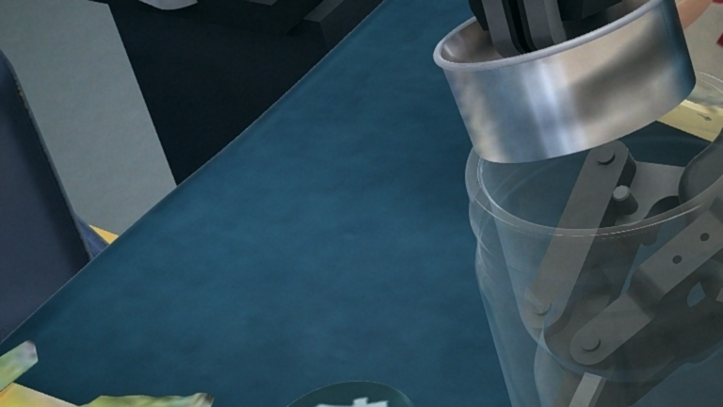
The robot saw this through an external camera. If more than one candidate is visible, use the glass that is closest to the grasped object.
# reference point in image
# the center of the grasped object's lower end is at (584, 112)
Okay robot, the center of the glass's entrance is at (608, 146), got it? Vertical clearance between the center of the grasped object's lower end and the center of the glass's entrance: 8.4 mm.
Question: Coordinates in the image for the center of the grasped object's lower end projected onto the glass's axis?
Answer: (601, 113)
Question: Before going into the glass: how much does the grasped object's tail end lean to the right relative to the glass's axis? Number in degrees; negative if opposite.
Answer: -5.7
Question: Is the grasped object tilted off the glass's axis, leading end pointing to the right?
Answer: Yes
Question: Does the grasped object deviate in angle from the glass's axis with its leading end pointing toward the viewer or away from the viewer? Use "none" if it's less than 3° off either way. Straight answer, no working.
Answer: Toward
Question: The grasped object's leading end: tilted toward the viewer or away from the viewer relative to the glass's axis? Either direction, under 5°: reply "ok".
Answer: Toward
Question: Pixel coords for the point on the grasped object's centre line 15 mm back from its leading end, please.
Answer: (561, 45)
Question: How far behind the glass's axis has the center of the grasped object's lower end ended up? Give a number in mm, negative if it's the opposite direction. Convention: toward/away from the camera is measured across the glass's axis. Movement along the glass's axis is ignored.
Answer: 1.6
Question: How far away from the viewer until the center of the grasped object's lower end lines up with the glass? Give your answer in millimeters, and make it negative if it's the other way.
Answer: -1.6
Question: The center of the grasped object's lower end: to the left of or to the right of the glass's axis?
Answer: Left
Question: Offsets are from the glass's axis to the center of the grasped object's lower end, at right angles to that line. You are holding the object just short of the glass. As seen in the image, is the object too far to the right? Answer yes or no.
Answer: No
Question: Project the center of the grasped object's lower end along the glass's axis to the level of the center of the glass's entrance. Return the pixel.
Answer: (591, 145)
